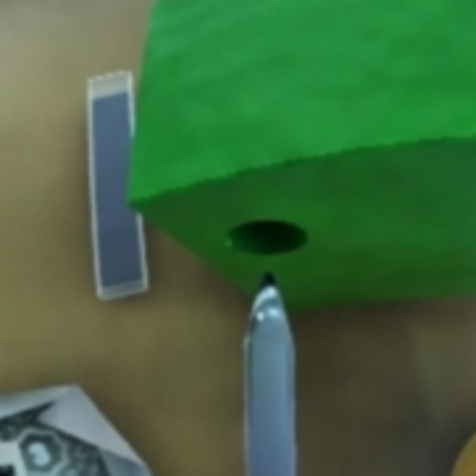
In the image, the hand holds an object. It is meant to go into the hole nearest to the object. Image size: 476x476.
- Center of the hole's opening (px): [266, 238]
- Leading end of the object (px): [268, 273]
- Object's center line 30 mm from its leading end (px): [271, 456]

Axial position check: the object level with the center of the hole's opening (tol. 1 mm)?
No
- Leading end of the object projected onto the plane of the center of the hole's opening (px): [268, 234]
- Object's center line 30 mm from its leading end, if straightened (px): [270, 455]

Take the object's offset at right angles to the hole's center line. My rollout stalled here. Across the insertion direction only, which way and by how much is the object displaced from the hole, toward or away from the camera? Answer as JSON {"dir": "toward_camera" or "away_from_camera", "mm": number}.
{"dir": "toward_camera", "mm": 1.6}

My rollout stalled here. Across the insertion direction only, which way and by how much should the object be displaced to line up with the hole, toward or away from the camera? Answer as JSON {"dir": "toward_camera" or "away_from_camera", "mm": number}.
{"dir": "away_from_camera", "mm": 1.6}
